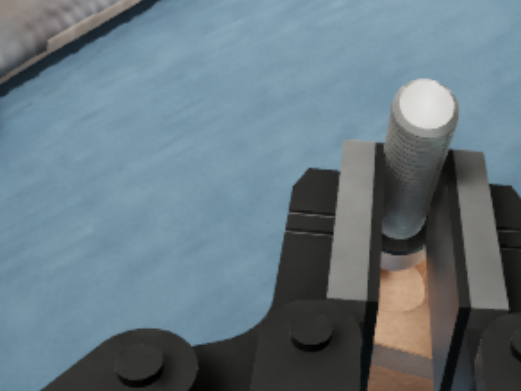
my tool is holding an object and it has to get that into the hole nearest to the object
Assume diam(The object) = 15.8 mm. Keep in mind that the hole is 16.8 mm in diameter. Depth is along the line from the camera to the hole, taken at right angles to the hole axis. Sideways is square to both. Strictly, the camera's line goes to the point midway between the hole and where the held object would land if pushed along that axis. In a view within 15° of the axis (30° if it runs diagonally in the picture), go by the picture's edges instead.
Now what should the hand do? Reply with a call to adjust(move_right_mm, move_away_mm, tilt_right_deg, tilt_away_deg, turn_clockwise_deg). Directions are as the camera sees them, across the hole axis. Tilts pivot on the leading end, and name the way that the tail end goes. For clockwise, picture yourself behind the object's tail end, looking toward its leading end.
adjust(3.9, 0.3, 3, 1, 0)
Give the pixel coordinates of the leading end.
(393,234)
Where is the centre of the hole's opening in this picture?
(396,274)
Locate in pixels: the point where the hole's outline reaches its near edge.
(381,308)
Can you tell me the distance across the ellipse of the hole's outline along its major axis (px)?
77 px
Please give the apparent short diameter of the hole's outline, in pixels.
72 px
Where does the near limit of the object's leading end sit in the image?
(378,269)
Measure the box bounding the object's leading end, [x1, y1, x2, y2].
[353, 197, 433, 272]
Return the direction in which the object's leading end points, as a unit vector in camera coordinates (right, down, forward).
[-0.16, 0.38, 0.91]
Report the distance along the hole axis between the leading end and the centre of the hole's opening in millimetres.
20.8 mm
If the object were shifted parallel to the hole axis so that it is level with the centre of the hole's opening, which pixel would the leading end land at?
(379,268)
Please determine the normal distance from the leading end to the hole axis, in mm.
3.9 mm
